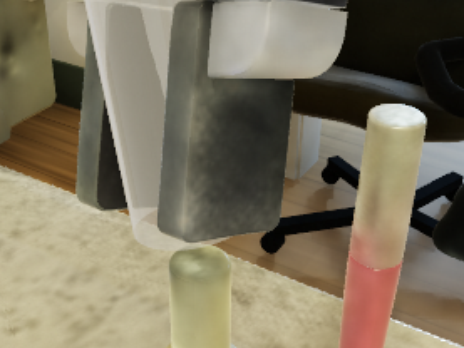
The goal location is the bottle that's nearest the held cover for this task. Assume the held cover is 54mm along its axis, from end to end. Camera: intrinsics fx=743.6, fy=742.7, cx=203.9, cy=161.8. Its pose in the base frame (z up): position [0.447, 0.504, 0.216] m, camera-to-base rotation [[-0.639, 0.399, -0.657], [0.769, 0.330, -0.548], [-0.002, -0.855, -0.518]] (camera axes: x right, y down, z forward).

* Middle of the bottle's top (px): (199, 260)
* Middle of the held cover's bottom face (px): (191, 222)
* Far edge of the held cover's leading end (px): (192, 199)
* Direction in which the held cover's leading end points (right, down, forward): [0.15, 0.92, 0.35]
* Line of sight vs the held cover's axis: 65 degrees
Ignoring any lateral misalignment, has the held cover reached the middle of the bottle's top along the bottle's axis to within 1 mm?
No
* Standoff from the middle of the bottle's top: 9.5 mm
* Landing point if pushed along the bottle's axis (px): (191, 263)
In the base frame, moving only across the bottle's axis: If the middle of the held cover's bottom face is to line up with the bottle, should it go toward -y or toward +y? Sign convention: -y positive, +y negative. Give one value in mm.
-0.6
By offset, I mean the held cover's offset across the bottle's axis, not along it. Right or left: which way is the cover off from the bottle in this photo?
It's off to the left.
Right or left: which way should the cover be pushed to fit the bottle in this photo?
It should be pushed to the right.
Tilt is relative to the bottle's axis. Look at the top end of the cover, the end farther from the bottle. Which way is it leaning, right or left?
Left
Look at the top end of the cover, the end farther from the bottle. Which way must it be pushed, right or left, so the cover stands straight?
Right
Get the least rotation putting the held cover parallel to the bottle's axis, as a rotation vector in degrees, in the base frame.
[-13, 2, 0]
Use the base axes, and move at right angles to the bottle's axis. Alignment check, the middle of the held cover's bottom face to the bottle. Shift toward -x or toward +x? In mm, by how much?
-x, 1.8 mm
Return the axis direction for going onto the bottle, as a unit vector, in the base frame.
[0.00, 0.00, -1.00]
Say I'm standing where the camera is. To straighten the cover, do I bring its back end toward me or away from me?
Toward
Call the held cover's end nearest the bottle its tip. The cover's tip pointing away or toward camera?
toward
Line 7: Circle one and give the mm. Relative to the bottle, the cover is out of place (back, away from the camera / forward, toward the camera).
Forward, toward the camera, 1.0 mm
